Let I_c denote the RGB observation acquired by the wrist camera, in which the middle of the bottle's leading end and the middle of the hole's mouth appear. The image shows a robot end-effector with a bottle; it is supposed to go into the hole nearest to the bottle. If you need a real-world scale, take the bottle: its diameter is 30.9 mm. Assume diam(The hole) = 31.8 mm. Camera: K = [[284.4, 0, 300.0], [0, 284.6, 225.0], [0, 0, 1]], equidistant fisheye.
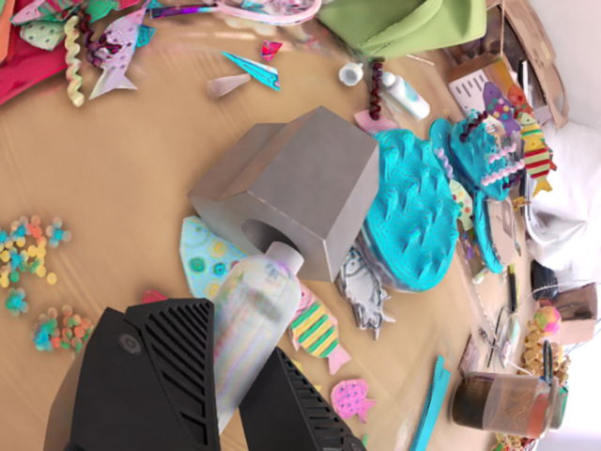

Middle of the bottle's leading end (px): [287, 252]
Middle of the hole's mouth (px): [270, 243]
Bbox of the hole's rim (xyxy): [241, 219, 302, 265]
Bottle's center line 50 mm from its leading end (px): [223, 354]
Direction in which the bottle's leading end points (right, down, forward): [0.49, -0.76, 0.44]
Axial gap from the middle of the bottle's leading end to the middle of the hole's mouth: 2 mm
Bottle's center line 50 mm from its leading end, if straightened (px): [223, 354]
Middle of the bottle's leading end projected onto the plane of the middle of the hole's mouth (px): [289, 249]
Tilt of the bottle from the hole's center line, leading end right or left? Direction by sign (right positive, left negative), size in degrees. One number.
0
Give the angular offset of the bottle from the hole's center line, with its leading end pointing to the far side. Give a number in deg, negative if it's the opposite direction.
-3
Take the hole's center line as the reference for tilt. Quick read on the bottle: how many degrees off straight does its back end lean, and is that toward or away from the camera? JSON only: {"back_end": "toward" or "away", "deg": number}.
{"back_end": "away", "deg": 3}
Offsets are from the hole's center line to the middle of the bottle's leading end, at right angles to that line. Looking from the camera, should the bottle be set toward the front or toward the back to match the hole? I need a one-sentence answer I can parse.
It should be set toward the back.
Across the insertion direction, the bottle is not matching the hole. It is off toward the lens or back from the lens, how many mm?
Toward the lens, 5 mm.
